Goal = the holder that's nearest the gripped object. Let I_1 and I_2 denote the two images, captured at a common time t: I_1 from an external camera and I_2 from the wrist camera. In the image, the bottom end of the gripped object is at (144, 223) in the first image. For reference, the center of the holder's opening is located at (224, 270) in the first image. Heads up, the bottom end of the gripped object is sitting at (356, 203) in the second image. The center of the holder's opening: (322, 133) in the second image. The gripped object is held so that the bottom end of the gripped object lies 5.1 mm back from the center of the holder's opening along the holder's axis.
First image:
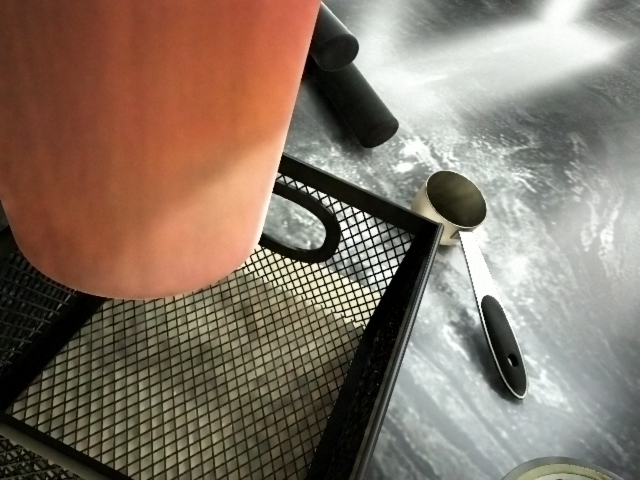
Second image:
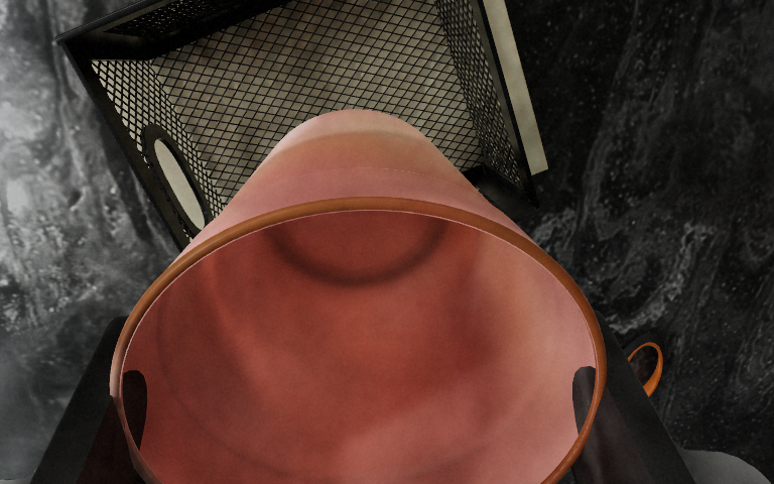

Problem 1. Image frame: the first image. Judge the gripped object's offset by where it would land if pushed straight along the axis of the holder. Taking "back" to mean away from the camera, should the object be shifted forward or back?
forward
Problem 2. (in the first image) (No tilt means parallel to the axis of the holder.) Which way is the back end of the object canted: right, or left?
It's canted left.
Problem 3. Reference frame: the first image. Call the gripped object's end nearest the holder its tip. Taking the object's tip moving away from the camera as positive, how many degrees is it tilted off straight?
-7°
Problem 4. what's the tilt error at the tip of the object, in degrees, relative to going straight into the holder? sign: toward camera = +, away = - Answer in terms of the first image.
+7°
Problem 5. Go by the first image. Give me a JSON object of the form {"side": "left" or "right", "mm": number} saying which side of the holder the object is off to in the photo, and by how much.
{"side": "left", "mm": 20.6}
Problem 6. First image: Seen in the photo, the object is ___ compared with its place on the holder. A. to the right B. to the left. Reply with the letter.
B
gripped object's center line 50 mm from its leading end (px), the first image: (139, 16)
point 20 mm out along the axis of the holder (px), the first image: (237, 213)
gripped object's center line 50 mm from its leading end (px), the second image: (360, 300)
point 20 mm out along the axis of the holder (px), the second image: (320, 143)
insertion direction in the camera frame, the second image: [-0.09, -0.34, 0.94]
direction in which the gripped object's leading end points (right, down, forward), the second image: [-0.07, -0.48, 0.88]
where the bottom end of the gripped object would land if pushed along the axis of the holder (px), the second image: (355, 198)
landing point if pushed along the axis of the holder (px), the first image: (143, 237)
